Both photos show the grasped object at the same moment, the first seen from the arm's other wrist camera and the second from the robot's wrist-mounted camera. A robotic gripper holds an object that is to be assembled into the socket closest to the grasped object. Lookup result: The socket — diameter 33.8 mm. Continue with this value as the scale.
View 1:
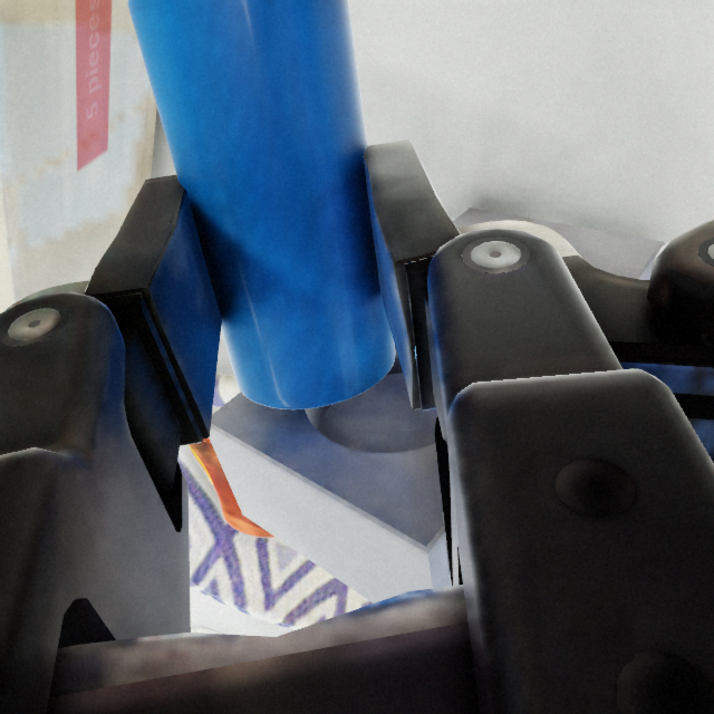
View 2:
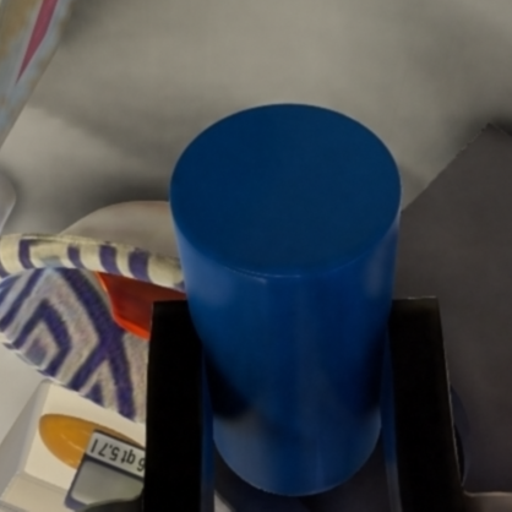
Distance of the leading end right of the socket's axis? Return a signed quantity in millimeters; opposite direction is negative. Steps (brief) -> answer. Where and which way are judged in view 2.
Leading end at [295, 414], socket at [373, 435]
Gap along the axis ≈ 5.7 mm
Pushed straight in, it lands at [296, 425]
Its miss has a component of 76.2 px left
Scale that way ≈ 5.72 px/mm
Offset = 76.2 / 5.72 = 13.3 mm
Answer: -13.3
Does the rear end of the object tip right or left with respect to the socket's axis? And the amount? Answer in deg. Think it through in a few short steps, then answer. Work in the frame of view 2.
Leading end at [295, 414]
50 mm back along its center line: [287, 230]
If it were straight, that would be at [280, 280]
The difference has a component of 5.6 px right
At about 7.7 px/mm, that's 5.6 / 7.7 = 0.7 mm
Its rear end leans asin(0.7 / 50) = 1° that way, so its leading end points left
Answer: 1 degree right
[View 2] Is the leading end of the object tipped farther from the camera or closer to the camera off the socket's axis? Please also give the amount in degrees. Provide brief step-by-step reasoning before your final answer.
Leading end at [295, 414]
50 mm back along its center line: [287, 230]
If it were straight, that would be at [280, 280]
The difference has a component of 52.5 px farther from the camera
At about 6.81 px/mm, that's 52.5 / 6.81 = 7.7 mm
Its rear end leans asin(7.7 / 50) = 9° that way, so its leading end points closer to the camera
Answer: 9 degrees closer
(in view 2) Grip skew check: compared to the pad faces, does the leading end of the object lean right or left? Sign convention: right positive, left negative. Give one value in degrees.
1
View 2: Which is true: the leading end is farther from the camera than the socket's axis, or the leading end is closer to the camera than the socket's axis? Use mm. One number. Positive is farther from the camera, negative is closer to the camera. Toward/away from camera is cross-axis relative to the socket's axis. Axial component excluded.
1.7
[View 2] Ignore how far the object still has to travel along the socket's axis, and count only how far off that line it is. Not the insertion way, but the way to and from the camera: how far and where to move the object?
1.7 mm closer to the camera
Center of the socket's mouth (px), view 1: [393, 384]
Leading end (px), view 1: [316, 365]
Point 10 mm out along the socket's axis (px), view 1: [387, 340]
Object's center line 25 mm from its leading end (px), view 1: [288, 232]
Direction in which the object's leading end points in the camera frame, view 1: [0.15, 0.86, 0.48]
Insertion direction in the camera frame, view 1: [0.16, 0.78, 0.61]
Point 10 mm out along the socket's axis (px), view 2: [375, 416]
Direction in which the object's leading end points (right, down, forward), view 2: [0.04, 0.69, 0.73]
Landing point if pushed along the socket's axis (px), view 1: [322, 388]
